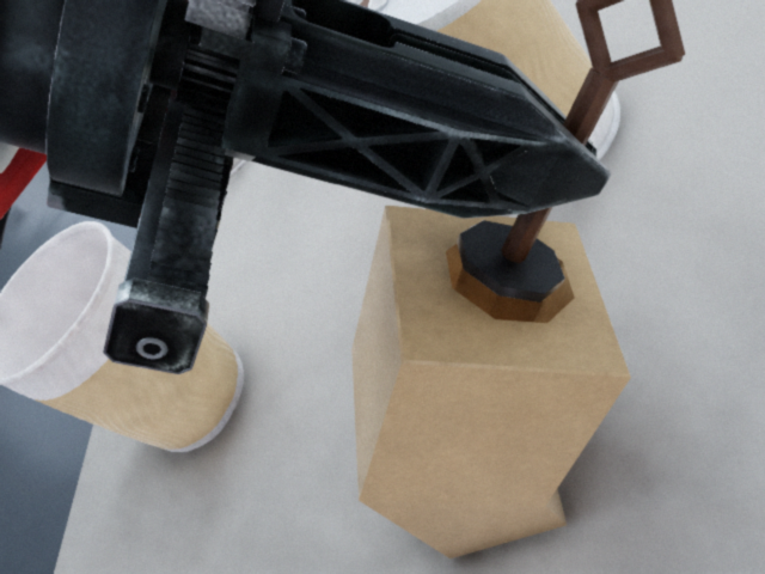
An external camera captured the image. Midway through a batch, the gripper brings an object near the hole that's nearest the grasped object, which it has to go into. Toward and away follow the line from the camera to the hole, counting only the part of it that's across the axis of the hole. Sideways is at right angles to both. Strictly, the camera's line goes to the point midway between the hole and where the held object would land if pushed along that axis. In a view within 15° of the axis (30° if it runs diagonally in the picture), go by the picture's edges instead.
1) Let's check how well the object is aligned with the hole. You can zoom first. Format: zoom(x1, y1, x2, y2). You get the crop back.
zoom(315, 0, 765, 450)
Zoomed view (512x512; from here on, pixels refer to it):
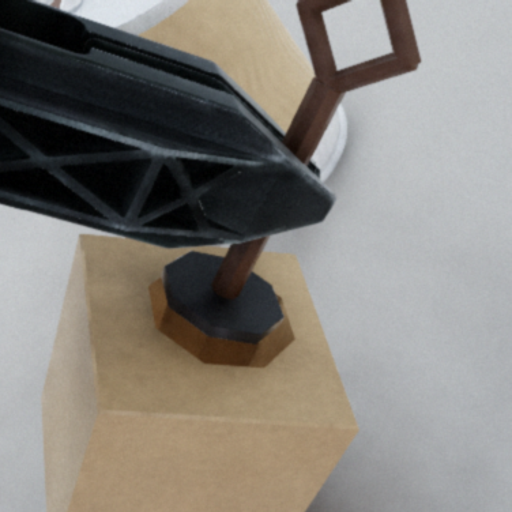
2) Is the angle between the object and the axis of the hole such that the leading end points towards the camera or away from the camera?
Towards
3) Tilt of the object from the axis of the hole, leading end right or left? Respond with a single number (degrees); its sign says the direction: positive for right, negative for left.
-4
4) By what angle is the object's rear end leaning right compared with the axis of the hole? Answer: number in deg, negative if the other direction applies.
4
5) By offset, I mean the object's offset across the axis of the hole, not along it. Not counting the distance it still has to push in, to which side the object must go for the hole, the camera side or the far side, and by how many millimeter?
To the far side, 1.8 mm.
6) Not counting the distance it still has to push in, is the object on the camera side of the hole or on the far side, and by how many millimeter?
On the camera side, 1.8 mm.
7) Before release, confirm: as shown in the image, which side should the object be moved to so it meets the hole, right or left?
Right
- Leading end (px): (219,301)
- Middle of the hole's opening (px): (220,312)
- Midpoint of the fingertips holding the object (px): (328,195)
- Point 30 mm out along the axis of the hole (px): (268,197)
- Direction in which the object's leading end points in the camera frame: [-0.28, 0.73, 0.63]
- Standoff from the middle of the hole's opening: 4.1 mm
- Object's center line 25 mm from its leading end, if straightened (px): (259,203)
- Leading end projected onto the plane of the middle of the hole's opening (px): (213,315)
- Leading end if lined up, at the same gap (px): (226,298)
